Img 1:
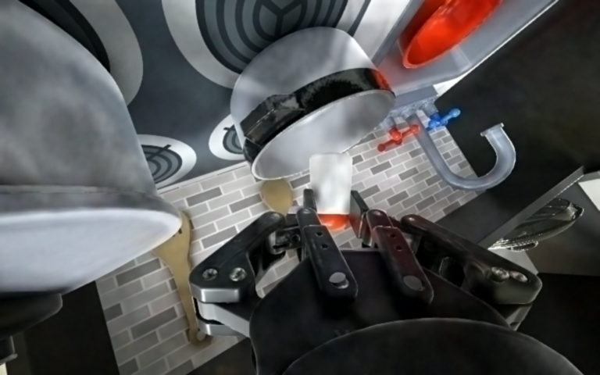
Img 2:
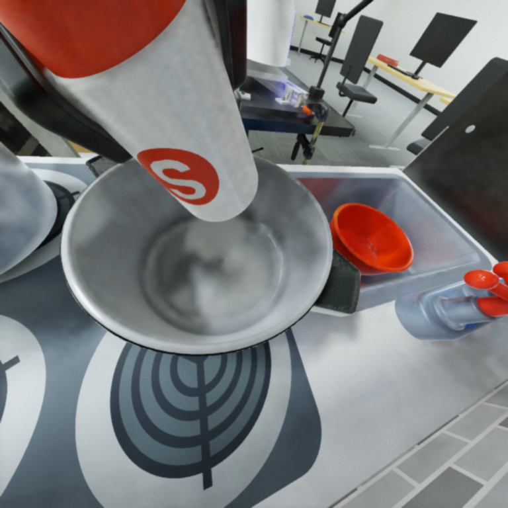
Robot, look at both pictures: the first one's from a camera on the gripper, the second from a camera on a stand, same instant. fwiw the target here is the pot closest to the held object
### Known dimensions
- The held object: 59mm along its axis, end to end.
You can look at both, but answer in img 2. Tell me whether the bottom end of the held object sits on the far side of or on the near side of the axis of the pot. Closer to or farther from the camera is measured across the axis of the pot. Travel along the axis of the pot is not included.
far side

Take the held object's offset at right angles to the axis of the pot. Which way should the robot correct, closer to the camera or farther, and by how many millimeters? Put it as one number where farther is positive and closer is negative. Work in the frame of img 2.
-2 mm

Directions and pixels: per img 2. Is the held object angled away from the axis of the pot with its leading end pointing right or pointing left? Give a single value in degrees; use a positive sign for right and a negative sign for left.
22

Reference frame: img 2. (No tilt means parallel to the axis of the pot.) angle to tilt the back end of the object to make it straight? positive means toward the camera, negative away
-15°

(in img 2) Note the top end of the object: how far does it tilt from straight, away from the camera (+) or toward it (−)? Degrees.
-15°

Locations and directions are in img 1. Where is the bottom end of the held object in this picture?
(330, 157)

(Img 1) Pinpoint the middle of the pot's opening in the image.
(322, 145)

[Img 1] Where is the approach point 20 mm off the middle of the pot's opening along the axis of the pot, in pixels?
(333, 166)

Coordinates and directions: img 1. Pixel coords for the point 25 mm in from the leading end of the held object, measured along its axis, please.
(330, 188)

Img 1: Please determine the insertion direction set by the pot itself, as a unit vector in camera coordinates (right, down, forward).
[-0.42, -0.89, 0.17]

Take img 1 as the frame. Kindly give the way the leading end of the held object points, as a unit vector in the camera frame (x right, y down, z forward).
[0.03, -0.99, 0.11]

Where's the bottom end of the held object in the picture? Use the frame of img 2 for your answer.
(221, 187)

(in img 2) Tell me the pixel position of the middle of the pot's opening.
(220, 210)

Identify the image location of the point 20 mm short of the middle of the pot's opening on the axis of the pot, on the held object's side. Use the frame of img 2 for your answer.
(220, 174)

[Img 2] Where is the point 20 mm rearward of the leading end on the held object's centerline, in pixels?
(197, 148)

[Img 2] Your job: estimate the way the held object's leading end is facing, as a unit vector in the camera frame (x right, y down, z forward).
[0.18, 0.22, 0.96]

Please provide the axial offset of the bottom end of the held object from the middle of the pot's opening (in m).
0.013

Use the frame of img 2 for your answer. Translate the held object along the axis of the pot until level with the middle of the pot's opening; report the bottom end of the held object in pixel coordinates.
(221, 208)

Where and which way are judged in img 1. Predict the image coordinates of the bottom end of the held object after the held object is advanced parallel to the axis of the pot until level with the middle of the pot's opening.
(323, 144)
